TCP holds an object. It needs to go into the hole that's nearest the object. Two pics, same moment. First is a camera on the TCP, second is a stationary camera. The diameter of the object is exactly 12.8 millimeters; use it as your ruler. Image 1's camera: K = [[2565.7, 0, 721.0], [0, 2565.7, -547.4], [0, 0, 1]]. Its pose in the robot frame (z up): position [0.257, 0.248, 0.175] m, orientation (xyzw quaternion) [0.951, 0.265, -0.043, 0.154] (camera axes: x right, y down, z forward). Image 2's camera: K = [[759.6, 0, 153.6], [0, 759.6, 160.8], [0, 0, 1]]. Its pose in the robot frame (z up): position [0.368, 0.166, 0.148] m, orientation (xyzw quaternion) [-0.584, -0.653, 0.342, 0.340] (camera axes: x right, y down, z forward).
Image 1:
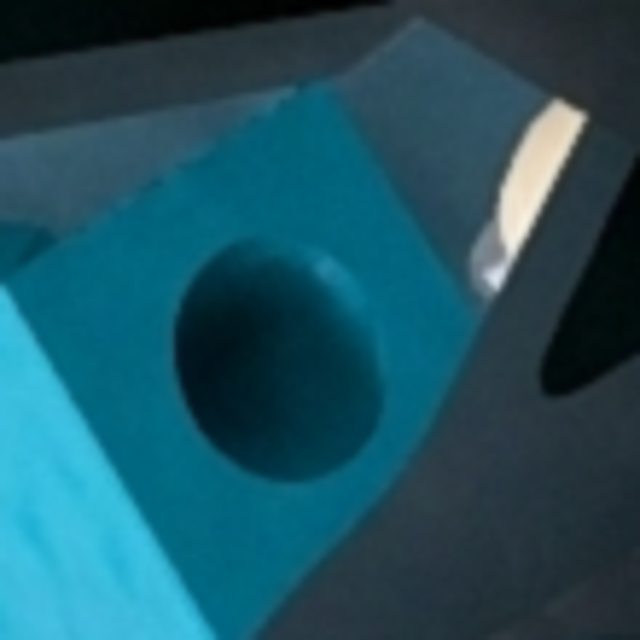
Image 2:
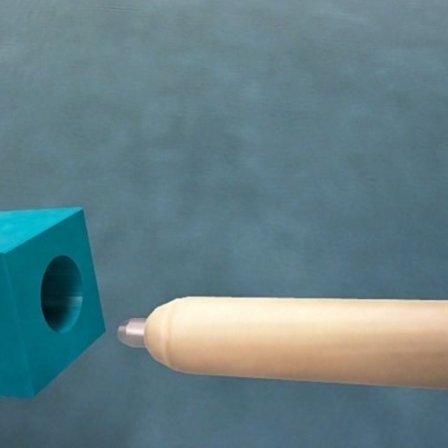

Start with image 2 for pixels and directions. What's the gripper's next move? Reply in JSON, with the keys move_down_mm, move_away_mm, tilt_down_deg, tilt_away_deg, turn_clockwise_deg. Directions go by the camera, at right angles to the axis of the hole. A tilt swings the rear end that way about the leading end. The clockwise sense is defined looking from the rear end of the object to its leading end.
{"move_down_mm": -6.7, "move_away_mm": -0.1, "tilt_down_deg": -1, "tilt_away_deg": 0, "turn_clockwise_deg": 0}
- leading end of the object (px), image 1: (490, 272)
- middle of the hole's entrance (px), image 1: (283, 356)
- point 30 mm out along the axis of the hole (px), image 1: (573, 179)
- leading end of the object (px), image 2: (120, 332)
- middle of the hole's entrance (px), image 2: (62, 293)
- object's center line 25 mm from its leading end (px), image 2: (254, 337)
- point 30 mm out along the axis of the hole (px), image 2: (212, 294)
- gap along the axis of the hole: 0.0124 m
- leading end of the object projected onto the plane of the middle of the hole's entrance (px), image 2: (61, 330)
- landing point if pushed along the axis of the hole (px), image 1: (377, 339)
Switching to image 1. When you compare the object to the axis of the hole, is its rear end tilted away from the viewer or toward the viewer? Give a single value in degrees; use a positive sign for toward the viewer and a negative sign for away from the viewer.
-1
